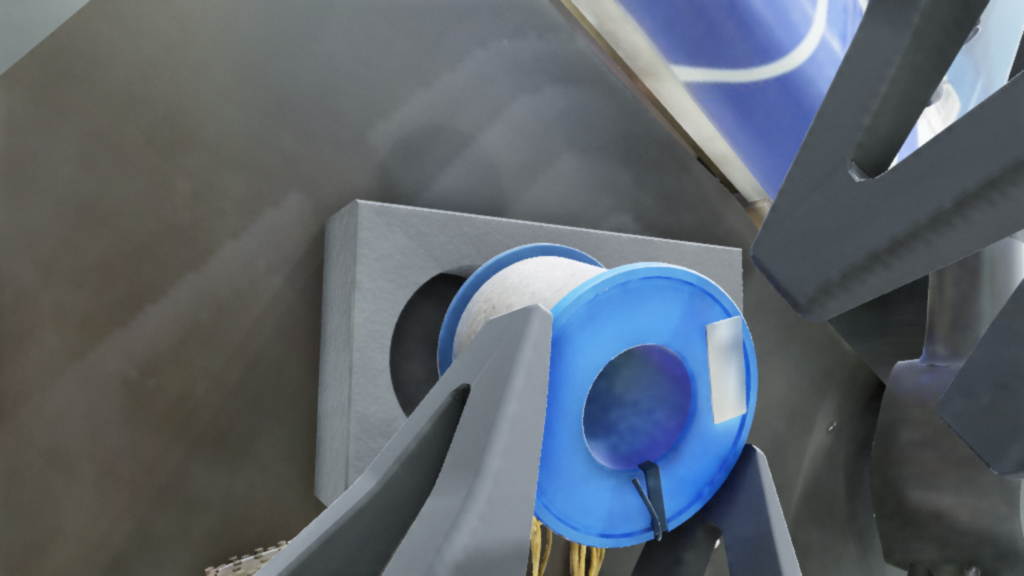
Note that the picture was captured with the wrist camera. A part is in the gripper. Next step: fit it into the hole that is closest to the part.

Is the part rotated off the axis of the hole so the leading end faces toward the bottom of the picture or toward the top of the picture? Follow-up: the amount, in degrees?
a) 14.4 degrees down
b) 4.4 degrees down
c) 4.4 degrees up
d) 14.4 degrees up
d
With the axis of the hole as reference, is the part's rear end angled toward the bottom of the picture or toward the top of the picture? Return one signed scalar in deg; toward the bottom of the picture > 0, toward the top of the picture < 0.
14.4
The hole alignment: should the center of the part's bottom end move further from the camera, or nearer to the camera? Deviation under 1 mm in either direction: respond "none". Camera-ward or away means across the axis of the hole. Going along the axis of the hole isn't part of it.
further
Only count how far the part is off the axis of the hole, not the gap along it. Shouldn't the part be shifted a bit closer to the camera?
No
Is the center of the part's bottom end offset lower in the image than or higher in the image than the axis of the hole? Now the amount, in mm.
higher, 3 mm
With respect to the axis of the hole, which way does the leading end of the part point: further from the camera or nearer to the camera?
further
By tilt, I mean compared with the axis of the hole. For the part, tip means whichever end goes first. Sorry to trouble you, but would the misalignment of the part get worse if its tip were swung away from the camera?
Yes
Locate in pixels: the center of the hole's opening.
(479, 357)
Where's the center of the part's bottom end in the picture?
(537, 347)
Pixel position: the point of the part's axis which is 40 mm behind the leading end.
(638, 407)
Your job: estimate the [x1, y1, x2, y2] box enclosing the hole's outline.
[389, 264, 557, 451]
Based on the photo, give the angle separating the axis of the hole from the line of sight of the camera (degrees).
26.6 degrees
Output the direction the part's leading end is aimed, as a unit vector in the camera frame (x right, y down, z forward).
[-0.39, -0.17, 0.91]
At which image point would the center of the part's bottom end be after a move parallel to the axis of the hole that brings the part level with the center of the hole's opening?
(466, 346)
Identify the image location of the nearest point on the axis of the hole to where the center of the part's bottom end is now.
(552, 360)
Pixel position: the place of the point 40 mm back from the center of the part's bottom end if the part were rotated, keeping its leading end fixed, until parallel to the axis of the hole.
(661, 348)
